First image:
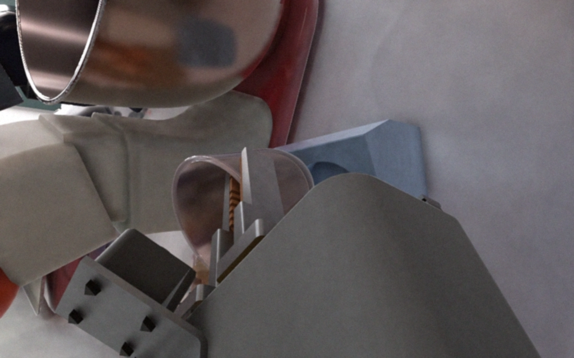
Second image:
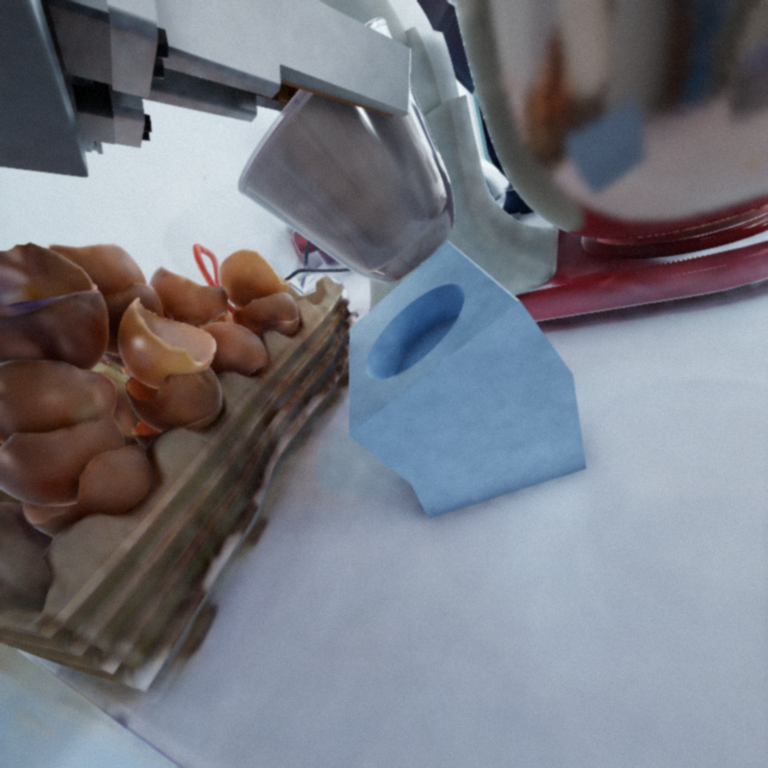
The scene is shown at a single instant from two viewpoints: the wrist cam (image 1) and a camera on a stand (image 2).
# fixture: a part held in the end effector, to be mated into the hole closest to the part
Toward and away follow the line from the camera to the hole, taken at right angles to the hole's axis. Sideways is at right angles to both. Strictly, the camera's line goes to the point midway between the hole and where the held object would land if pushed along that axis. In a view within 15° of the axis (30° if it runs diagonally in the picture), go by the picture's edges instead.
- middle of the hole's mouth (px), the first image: [329, 200]
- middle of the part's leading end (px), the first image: [288, 181]
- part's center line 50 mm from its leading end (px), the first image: [233, 213]
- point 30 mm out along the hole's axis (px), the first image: [304, 219]
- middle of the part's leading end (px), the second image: [417, 250]
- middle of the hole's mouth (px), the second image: [411, 330]
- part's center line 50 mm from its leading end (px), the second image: [331, 144]
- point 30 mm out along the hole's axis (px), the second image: [365, 281]
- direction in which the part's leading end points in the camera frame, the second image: [0.66, 0.62, 0.43]
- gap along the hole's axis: 0.0222 m
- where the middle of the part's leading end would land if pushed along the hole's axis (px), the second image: [448, 288]
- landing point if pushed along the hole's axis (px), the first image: [308, 170]
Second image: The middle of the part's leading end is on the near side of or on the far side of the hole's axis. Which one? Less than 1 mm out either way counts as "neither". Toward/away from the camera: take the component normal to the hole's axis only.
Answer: far side
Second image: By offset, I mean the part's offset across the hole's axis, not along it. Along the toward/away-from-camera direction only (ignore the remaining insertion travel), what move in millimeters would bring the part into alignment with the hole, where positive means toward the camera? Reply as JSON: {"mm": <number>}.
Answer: {"mm": 7.3}
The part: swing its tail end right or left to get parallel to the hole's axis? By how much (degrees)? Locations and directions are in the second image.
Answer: 0°
